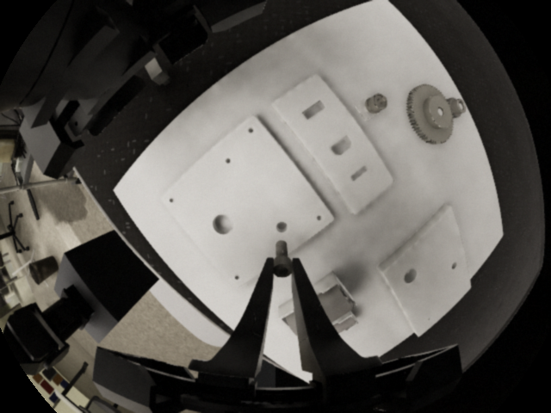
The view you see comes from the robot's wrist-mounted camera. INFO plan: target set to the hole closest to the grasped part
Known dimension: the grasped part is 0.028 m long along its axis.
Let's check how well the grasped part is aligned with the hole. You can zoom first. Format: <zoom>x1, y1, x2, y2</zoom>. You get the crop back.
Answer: <zoom>230, 200, 330, 300</zoom>
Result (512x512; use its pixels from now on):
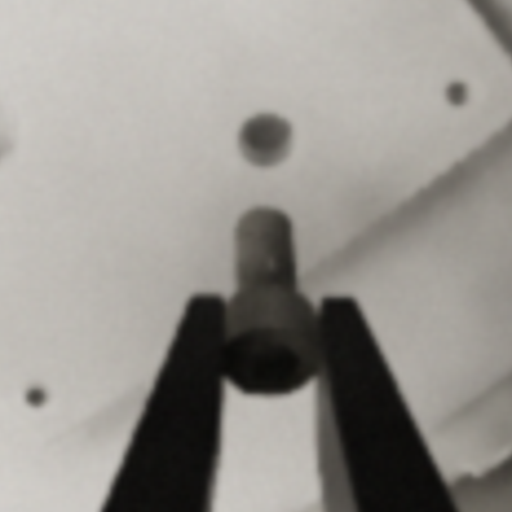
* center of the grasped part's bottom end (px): (263, 227)
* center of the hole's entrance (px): (266, 140)
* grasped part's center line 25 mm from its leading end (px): (269, 344)
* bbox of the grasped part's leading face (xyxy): [235, 204, 291, 248]
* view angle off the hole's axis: 16.2°
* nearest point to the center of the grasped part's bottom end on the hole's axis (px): (271, 179)
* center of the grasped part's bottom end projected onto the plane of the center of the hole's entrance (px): (260, 183)
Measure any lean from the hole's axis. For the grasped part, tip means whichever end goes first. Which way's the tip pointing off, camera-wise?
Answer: Toward the camera.
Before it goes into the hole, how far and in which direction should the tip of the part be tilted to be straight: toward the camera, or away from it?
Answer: 16.4° away from the camera
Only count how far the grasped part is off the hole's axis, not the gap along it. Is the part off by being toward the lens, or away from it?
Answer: Away from the lens, 7 mm.
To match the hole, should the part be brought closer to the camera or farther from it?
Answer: Closer
